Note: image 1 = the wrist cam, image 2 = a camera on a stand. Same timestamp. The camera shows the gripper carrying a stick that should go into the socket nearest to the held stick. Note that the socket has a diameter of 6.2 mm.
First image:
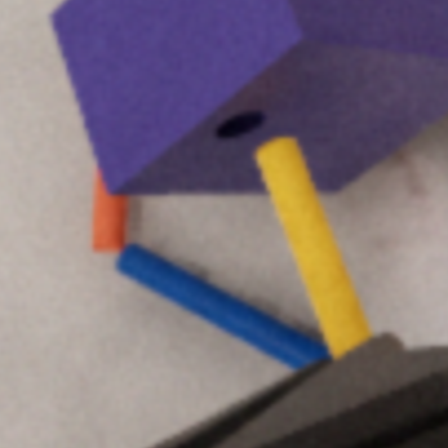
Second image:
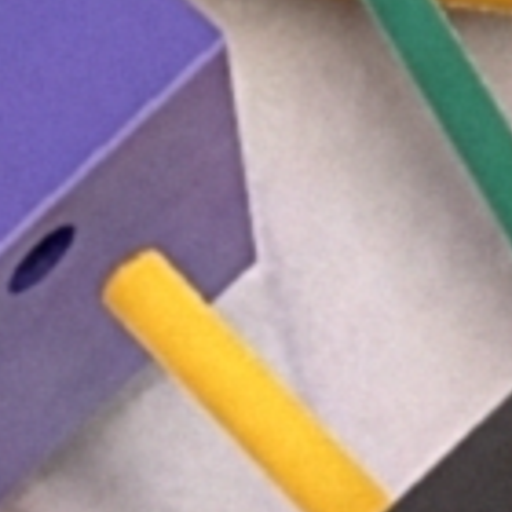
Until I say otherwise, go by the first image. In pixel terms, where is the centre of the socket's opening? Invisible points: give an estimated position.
(240, 125)
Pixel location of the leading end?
(274, 145)
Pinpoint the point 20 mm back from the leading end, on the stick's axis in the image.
(339, 310)
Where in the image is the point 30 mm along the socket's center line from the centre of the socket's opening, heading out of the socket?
(333, 369)
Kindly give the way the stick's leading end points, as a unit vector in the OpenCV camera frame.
[-0.38, -0.86, 0.33]
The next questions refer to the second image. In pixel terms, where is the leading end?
(126, 272)
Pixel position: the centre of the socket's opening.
(41, 259)
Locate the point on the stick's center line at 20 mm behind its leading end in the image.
(332, 490)
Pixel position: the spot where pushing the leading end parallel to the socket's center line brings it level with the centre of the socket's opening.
(78, 227)
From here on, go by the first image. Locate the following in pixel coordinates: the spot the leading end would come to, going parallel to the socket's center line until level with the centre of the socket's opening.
(261, 110)
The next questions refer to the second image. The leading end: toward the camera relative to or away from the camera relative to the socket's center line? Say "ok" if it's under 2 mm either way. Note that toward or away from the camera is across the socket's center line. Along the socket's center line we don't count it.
ok
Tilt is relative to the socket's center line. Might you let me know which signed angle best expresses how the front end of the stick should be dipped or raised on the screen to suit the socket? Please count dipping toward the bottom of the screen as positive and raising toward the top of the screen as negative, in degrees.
+3°
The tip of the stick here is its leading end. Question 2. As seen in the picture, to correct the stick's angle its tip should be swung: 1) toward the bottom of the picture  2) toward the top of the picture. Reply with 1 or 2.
1
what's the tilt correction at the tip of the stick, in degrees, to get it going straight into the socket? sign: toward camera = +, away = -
-3°
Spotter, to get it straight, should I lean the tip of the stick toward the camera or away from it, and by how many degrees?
Away from the camera, 3°
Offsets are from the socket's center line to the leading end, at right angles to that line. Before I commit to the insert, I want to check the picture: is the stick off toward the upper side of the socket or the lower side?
It's off toward the upper side in the picture.
